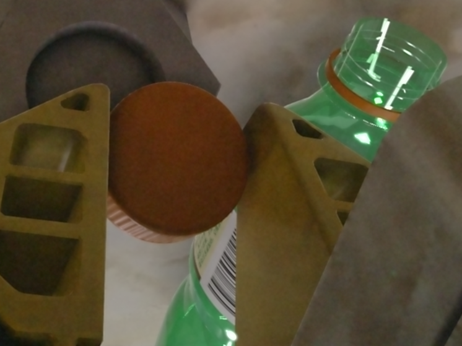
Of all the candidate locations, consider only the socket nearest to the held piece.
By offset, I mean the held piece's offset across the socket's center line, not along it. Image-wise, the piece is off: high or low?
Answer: Low
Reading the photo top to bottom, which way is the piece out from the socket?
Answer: Toward the bottom
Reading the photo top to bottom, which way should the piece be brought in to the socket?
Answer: Toward the top
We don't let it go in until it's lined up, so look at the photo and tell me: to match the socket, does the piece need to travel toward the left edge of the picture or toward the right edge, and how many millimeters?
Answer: Toward the left edge, 11.4 mm
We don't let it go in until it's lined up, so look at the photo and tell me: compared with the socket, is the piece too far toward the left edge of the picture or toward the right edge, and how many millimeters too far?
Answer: Toward the right edge, 11.4 mm
